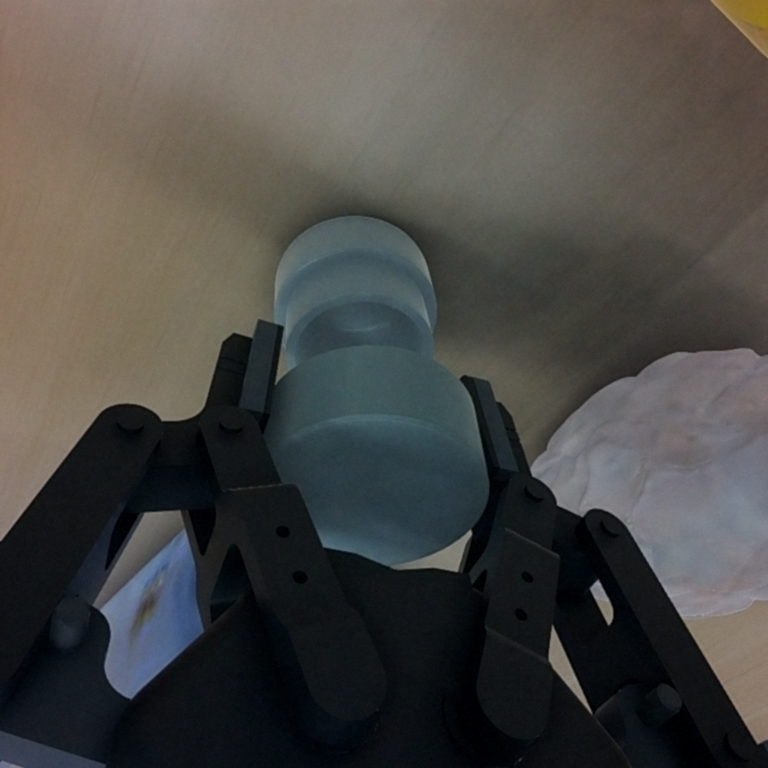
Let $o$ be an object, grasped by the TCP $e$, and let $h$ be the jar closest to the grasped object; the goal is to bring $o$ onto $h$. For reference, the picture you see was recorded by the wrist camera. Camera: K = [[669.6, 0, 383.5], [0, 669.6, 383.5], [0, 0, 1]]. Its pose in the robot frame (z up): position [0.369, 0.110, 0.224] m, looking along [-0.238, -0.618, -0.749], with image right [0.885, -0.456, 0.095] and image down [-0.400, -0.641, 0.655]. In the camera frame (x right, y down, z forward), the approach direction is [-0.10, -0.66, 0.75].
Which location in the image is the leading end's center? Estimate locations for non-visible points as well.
(368, 428)
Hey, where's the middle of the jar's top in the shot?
(360, 355)
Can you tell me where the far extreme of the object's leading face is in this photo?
(376, 495)
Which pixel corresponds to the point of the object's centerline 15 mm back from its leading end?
(370, 474)
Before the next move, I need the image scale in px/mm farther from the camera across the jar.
2.6
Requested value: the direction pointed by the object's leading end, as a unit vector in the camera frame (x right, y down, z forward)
[-0.04, -0.66, 0.75]
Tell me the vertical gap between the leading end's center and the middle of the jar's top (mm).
35.8
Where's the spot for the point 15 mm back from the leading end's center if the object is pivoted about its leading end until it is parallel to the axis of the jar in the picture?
(373, 473)
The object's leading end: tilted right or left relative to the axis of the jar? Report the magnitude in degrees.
3° right
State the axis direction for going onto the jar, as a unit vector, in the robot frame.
[0.00, 0.00, -1.00]
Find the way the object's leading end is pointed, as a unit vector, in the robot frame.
[0.05, -0.02, -1.00]
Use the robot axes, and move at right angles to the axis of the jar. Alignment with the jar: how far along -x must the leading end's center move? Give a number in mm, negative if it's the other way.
2.2
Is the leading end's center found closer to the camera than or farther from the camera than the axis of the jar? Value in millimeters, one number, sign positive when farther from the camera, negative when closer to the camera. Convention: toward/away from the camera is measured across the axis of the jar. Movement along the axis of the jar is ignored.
-5.3
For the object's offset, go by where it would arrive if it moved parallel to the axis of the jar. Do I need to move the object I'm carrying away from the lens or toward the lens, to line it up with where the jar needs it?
I need to move it away from the lens.
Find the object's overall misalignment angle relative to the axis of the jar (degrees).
3
